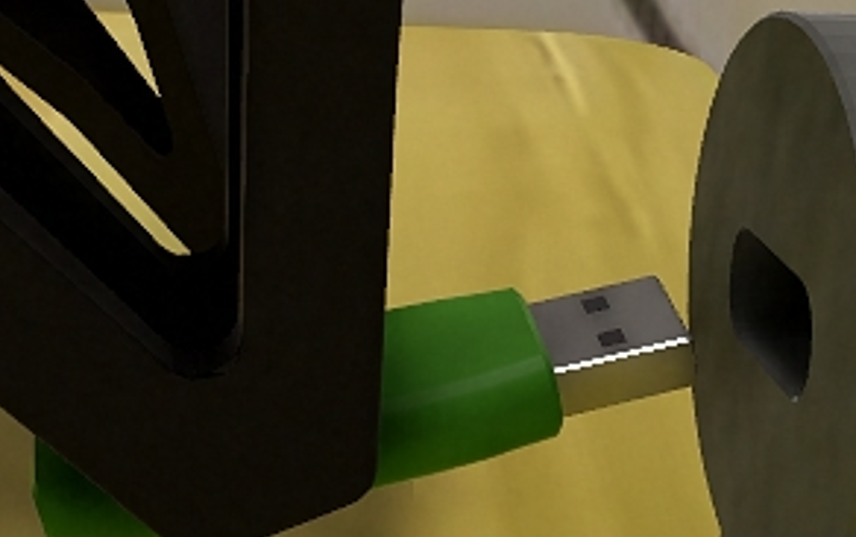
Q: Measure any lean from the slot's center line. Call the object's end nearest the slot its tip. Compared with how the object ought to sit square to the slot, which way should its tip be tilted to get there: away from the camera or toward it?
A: Away from the camera
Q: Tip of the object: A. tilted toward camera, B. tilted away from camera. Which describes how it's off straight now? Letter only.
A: A
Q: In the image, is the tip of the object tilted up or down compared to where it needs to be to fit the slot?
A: up
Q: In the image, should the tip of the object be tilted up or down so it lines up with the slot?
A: down
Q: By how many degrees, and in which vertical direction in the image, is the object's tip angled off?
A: 12° up
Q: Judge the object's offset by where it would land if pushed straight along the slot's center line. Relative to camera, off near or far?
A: Far
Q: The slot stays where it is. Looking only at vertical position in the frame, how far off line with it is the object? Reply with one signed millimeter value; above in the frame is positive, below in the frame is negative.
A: -1 mm
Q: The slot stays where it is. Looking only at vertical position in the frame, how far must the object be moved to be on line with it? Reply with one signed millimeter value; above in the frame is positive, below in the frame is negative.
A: +1 mm
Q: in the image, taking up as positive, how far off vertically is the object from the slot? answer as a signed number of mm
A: -1 mm
